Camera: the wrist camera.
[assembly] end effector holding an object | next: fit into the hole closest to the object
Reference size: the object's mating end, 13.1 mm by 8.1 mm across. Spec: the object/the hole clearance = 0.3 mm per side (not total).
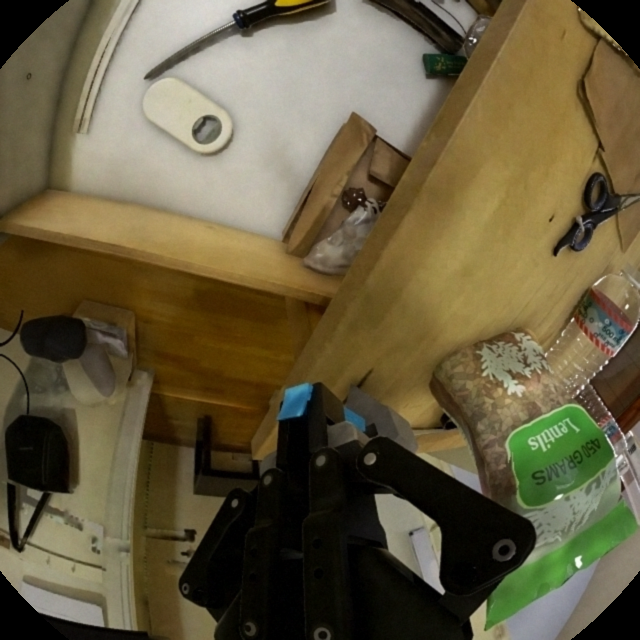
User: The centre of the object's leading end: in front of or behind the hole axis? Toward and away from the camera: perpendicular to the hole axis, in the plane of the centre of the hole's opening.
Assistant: Behind

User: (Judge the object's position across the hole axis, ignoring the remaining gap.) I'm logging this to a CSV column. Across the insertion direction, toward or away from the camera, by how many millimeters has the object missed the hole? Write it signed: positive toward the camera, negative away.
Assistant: -3

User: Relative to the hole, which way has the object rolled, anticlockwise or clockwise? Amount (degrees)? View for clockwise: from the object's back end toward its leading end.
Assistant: Clockwise, 14 degrees

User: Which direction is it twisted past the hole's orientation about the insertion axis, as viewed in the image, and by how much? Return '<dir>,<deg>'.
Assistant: clockwise,14

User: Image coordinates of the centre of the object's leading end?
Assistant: [355, 427]

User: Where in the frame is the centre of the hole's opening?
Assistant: [366, 433]

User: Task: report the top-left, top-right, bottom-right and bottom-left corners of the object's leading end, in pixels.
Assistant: [345, 423], [365, 418], [365, 431], [345, 435]

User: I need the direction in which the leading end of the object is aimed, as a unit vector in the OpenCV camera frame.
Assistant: [0.56, 0.54, 0.62]

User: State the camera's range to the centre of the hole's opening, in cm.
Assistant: 17.7 cm

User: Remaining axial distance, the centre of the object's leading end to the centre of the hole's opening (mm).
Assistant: 10 mm

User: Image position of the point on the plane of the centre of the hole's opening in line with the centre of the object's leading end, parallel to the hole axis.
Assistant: [363, 431]

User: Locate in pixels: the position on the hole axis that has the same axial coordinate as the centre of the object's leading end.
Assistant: [359, 429]

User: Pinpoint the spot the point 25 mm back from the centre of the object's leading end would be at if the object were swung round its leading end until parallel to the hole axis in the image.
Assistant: [332, 415]
